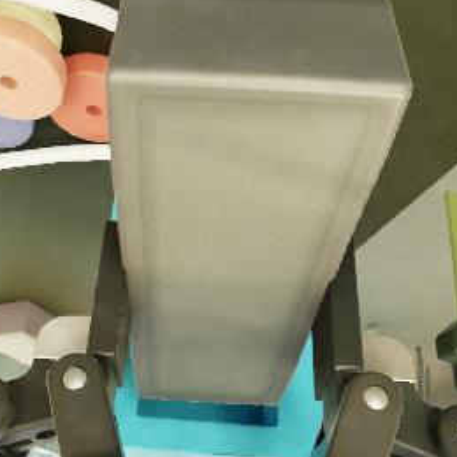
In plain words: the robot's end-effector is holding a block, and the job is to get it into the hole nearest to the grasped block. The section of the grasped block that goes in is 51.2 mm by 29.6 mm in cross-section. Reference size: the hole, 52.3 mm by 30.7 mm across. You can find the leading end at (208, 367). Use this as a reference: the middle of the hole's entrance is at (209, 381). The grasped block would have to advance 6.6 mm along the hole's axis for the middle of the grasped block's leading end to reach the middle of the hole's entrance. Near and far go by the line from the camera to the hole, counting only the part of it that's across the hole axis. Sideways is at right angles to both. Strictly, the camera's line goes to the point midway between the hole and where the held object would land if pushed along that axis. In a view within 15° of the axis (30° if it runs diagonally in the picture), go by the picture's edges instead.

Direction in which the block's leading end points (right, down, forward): [-0.03, 0.52, 0.85]
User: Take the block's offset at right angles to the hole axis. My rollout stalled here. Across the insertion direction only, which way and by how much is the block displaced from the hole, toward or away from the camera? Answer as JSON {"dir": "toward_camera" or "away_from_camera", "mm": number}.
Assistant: {"dir": "away_from_camera", "mm": 2.7}
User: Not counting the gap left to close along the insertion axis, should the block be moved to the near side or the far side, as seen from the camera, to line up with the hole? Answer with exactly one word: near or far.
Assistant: near
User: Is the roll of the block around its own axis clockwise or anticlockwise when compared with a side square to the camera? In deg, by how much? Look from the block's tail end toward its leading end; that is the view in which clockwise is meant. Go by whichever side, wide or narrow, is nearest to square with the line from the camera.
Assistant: Anticlockwise, 6°
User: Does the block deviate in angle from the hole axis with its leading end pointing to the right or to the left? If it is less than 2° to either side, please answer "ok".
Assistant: Right
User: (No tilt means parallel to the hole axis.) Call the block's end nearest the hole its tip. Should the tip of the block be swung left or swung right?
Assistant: It should be swung left.
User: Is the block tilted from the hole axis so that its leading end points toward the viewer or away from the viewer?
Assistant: Toward
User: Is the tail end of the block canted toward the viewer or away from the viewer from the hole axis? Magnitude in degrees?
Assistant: Away, 8°
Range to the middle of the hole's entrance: 21.2 cm
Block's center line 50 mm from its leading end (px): (220, 286)
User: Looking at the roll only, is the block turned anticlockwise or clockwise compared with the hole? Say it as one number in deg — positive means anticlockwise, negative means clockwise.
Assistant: 0
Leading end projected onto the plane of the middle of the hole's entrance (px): (206, 372)
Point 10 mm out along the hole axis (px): (213, 373)
